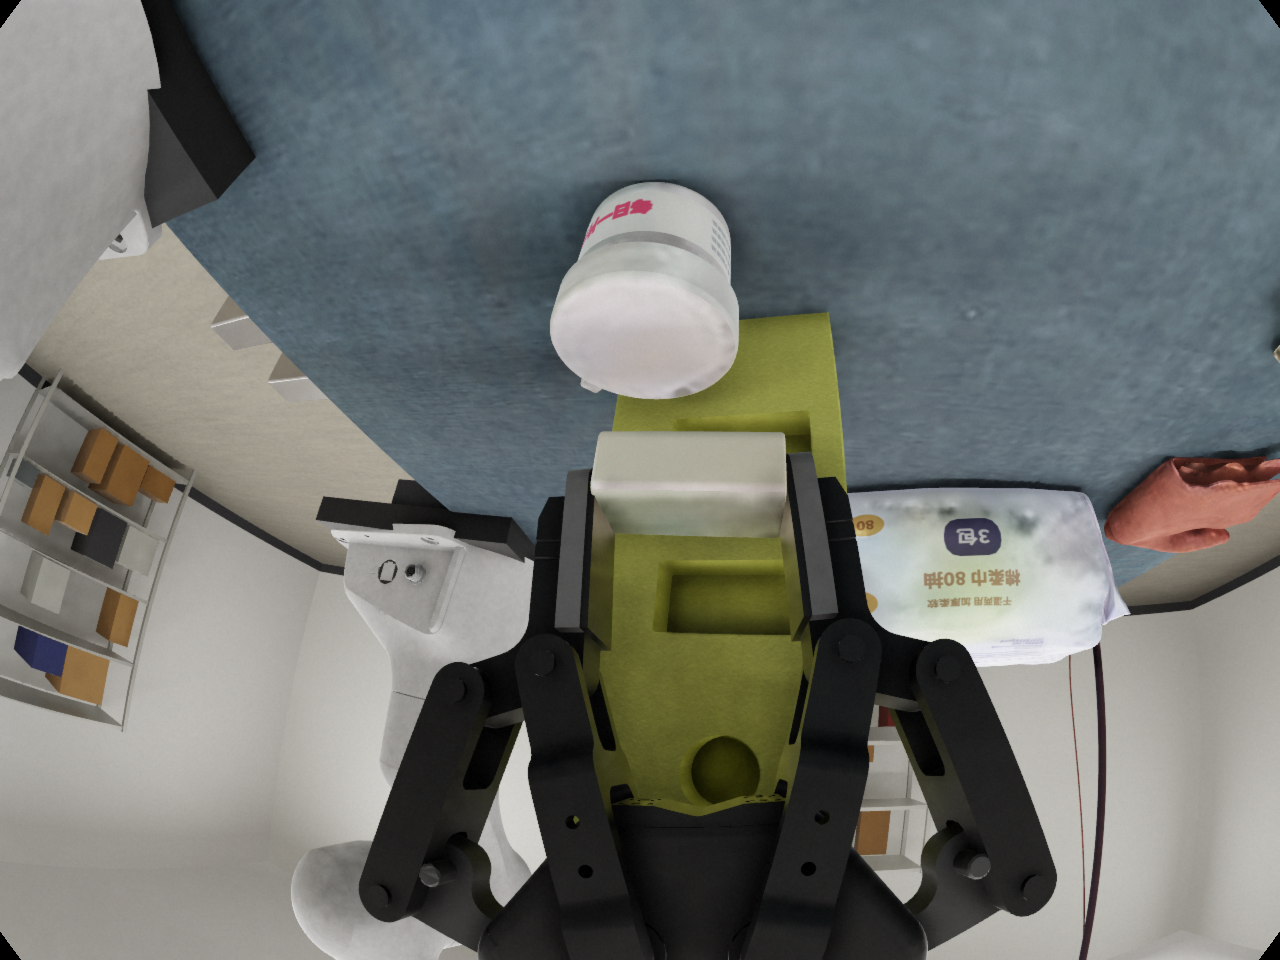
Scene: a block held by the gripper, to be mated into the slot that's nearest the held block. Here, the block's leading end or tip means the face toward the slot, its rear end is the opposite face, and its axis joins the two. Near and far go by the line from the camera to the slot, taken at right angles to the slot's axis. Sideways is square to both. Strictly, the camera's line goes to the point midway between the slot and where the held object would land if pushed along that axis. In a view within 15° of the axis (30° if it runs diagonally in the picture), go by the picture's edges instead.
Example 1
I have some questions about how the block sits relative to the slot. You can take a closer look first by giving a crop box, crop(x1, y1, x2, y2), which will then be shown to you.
crop(510, 380, 800, 670)
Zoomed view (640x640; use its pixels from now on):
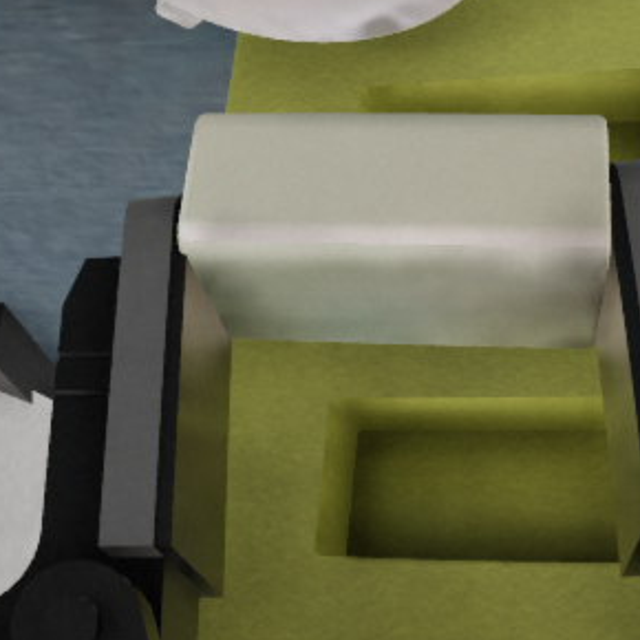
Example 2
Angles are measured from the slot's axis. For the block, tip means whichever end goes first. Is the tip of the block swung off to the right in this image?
No.
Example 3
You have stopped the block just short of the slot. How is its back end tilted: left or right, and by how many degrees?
Right, 8°
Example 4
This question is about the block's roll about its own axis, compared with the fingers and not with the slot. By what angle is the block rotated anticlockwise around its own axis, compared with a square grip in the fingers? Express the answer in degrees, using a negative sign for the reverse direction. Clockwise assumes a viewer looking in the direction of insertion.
-6
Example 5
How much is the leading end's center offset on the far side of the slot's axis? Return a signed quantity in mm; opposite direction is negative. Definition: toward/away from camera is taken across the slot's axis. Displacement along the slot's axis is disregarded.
15.1
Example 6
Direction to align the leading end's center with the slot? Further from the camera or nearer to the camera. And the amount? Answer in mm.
Nearer, 15.1 mm
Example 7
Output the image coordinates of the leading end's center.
(411, 285)
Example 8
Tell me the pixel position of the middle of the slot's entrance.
(492, 478)
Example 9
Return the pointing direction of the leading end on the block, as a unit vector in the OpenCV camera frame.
[0.16, 0.47, 0.87]
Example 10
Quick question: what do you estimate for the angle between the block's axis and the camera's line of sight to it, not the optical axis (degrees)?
25°
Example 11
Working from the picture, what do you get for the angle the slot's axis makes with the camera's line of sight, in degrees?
17°
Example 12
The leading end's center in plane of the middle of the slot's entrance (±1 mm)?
No
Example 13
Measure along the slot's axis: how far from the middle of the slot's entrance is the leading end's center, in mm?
30.2 mm
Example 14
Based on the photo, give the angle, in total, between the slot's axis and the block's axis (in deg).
9°
